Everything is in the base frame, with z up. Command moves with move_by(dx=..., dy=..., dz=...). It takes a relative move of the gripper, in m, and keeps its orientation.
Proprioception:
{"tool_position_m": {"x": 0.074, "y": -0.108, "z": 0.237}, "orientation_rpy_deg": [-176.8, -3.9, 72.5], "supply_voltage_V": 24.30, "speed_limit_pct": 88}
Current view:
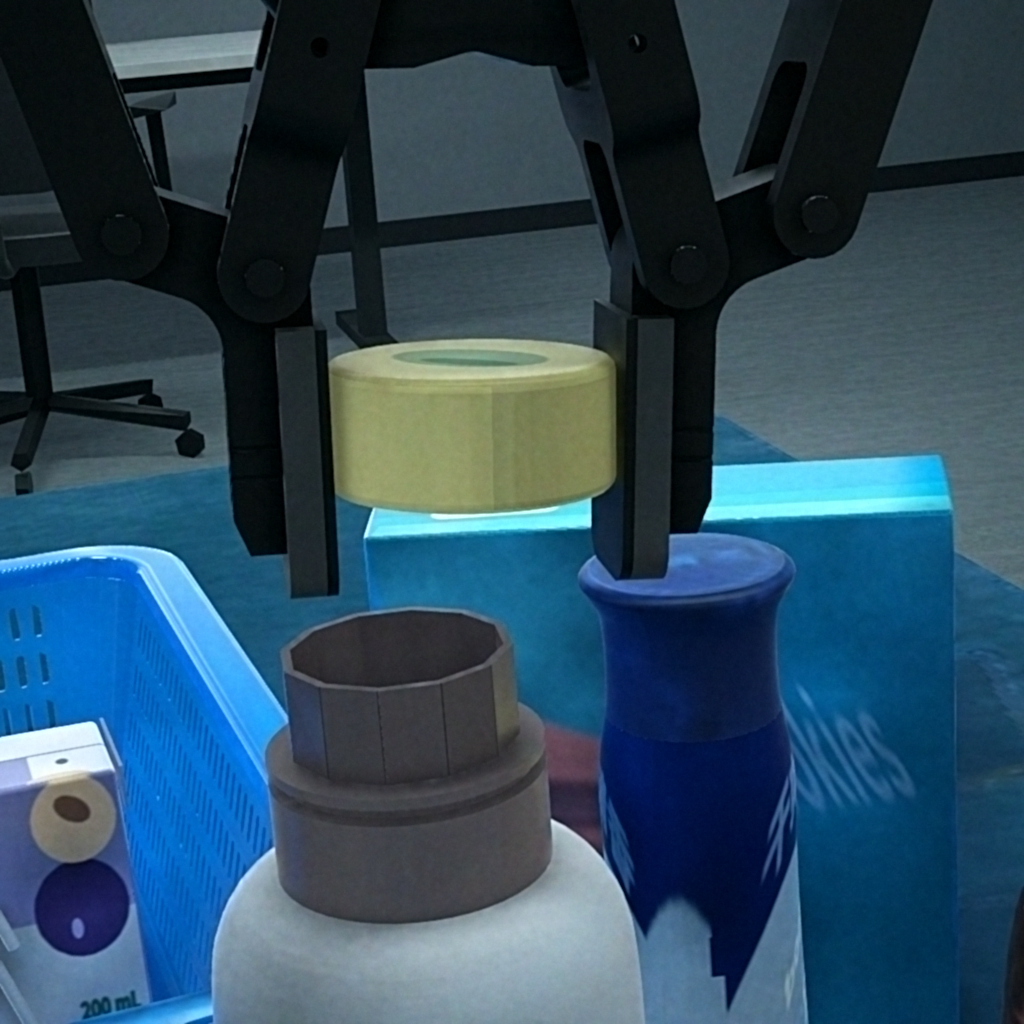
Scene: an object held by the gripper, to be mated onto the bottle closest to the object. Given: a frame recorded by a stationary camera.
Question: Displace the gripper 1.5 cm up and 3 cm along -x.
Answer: move_by(dx=-0.030, dy=0.000, dz=0.015)
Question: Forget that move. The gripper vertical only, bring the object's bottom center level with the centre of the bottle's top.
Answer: move_by(dx=0.000, dy=0.000, dz=-0.026)
